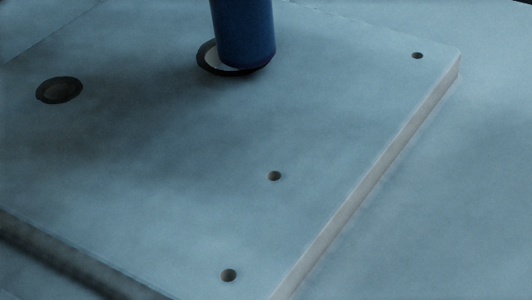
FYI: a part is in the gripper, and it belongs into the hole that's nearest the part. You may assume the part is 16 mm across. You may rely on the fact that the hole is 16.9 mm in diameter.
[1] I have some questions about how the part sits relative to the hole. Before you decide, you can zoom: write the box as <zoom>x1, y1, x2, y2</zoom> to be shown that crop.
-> <zoom>160, 0, 330, 170</zoom>
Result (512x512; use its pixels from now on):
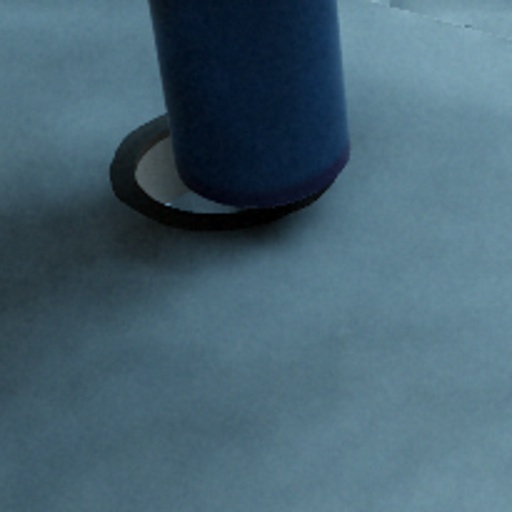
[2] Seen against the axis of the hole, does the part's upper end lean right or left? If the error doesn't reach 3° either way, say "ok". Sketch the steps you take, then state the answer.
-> Bottom at (263, 156)
10 mm back along its center line: (251, 64)
If it were straight, that would be at (255, 60)
The difference has a component of 5.0 px left
At about 11.39 px/mm, that's 5.0 / 11.39 = 0.4 mm
Its upper end leans asin(0.4 / 10) = 2° that way, so its bottom points right
Answer: ok
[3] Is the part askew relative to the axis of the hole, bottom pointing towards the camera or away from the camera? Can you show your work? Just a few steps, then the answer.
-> Bottom at (263, 156)
10 mm back along its center line: (251, 64)
If it were straight, that would be at (255, 60)
The difference has a component of 3.4 px towards the camera
At about 5.86 px/mm, that's 3.4 / 5.86 = 0.6 mm
Its upper end leans asin(0.6 / 10) = 3° that way, so its bottom points away from the camera
Answer: away
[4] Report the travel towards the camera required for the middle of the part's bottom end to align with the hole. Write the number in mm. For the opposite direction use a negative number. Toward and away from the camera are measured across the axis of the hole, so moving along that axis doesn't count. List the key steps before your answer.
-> Bottom at (263, 156), hole at (225, 161)
Gap along the axis ≈ 4.0 mm
Pushed straight in, it lands at (266, 194)
Its miss has a component of 35.8 px towards the camera
Scale that way ≈ 5.95 px/mm
Offset = 35.8 / 5.95 = 6.0 mm
Answer: -6.0
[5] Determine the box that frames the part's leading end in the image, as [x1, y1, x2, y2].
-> [176, 104, 351, 211]
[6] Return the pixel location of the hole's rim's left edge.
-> (133, 169)
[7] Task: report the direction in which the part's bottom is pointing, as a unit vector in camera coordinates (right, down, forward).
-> [0.09, 0.72, 0.69]
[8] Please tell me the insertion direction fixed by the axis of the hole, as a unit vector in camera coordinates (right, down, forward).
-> [0.05, 0.76, 0.65]
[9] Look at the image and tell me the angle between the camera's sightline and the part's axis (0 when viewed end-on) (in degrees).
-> 54°
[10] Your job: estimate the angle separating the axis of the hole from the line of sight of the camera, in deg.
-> 57°
